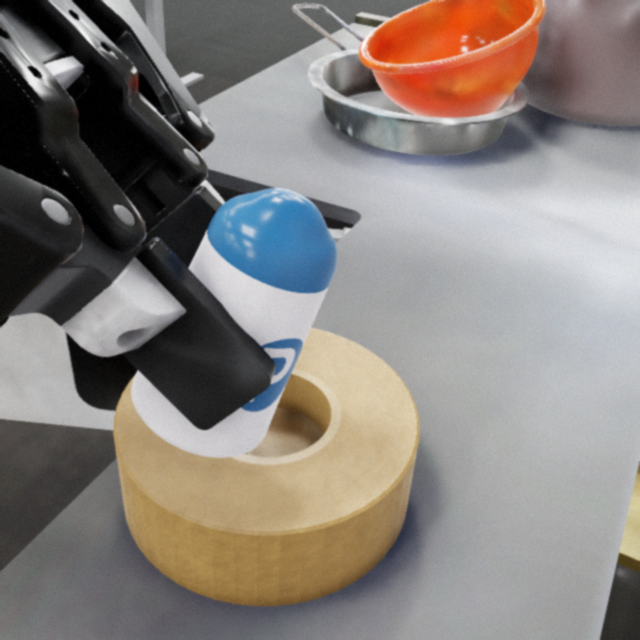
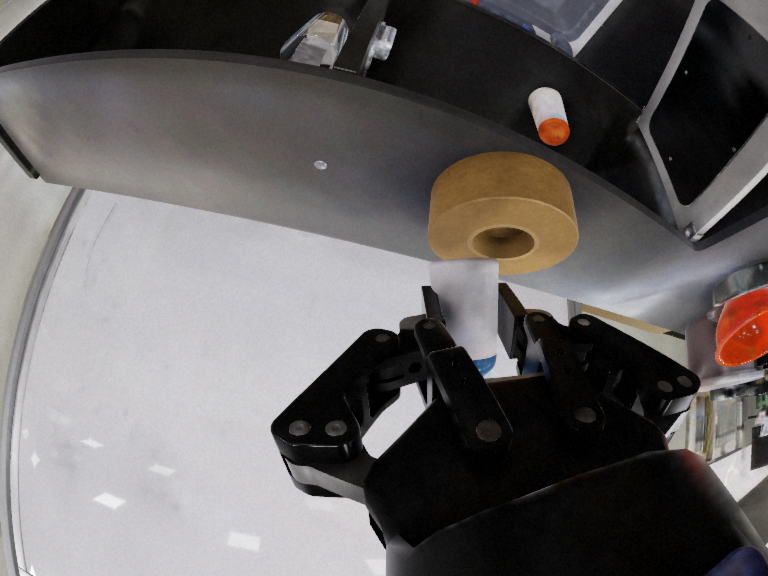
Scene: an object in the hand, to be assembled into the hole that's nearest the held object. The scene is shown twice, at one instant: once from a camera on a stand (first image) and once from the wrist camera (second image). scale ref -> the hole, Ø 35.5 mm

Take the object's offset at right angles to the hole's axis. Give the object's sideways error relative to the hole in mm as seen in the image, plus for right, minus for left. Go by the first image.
-18 mm

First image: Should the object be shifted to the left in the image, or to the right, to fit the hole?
It should be shifted to the right.

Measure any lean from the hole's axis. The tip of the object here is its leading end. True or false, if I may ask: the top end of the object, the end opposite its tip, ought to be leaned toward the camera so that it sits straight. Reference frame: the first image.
True

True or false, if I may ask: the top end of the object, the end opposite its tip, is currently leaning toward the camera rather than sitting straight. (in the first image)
False

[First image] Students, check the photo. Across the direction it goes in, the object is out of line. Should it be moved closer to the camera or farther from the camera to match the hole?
Farther

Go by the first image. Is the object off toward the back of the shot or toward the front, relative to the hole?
Toward the front

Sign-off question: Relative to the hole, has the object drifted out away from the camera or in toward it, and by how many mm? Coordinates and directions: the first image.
In toward the camera, 20 mm

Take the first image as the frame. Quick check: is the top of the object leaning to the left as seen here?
No.

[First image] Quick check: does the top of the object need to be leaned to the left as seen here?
Yes.

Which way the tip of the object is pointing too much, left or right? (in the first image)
It points too much to the left.
